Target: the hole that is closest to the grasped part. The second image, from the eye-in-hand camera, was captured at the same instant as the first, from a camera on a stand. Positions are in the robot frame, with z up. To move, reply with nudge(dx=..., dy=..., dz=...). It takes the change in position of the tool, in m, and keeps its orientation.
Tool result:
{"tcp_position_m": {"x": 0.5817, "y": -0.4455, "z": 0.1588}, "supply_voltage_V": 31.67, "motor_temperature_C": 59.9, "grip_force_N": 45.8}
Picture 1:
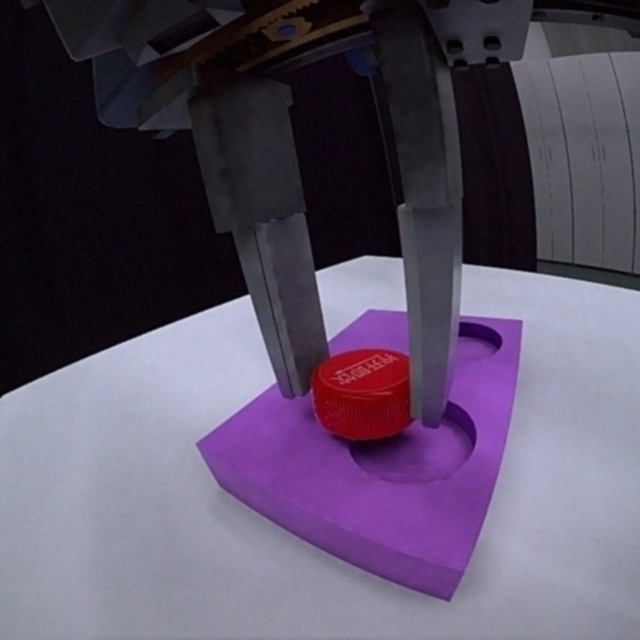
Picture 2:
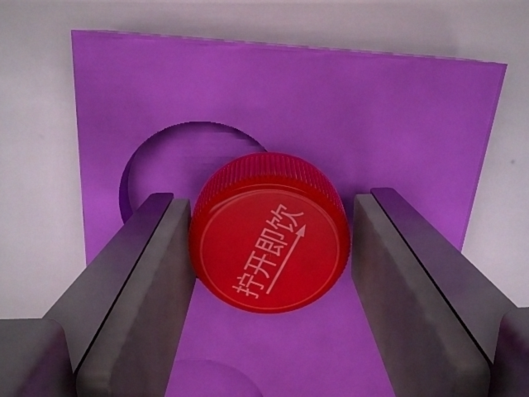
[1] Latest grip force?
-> 45.8 N
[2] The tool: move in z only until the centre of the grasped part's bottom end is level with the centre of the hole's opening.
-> nudge(dx=0.0000, dy=0.0000, dz=-0.0051)
